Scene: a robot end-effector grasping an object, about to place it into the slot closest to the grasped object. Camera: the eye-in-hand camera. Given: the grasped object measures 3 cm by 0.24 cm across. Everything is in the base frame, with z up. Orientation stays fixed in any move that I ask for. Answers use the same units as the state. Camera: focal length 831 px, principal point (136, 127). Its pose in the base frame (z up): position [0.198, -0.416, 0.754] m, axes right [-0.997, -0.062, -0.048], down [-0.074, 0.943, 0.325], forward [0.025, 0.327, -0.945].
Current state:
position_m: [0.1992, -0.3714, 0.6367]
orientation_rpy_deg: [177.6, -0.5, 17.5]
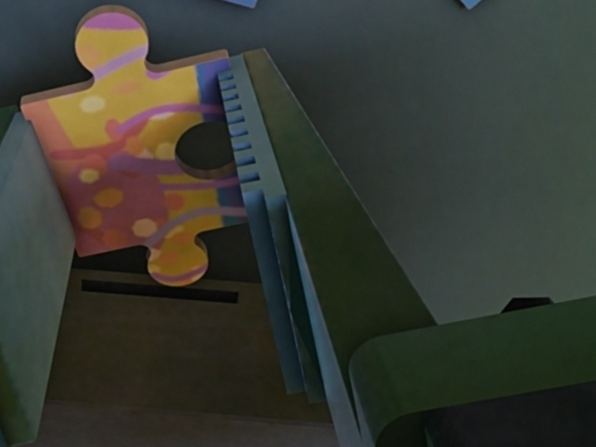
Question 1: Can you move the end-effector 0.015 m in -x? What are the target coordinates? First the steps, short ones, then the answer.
Now at [0.1992, -0.3714, 0.6367]
Move by [-0.0150, 0.0000, 0.0000]
x: 0.1992 - 0.0150 = 0.1842
y: -0.3714 + 0.0000 = -0.3714
z: 0.6367 + 0.0000 = 0.6367
Answer: [0.1842, -0.3714, 0.6367]
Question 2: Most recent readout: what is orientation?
[177.6, -0.5, 17.5]
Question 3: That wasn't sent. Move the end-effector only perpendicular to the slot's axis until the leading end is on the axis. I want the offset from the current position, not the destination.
[0.0035, -0.0042, -0.0131]
